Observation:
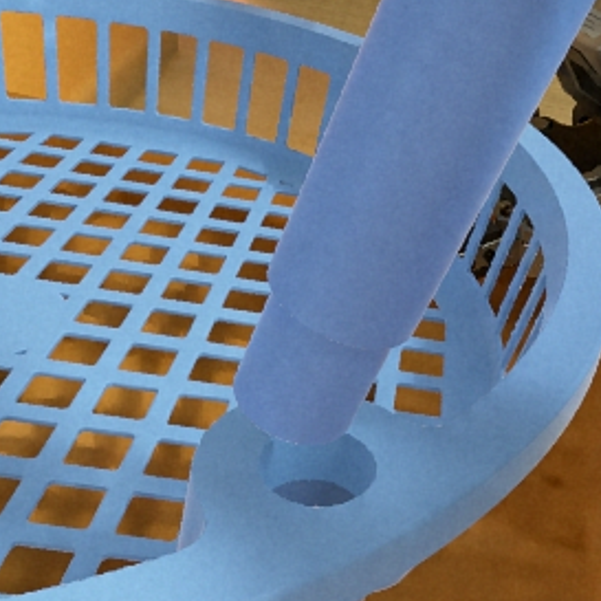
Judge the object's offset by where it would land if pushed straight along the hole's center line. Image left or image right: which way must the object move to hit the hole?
Image right
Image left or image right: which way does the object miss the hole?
Image left
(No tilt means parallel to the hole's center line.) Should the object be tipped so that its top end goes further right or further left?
left
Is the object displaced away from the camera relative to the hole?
No
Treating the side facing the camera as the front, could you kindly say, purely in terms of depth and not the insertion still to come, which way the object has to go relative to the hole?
Toward the back
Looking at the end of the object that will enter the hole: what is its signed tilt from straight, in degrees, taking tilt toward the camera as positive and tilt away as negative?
-2°
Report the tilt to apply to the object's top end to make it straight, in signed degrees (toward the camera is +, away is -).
-2°
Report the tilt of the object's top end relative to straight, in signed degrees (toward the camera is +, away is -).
+2°
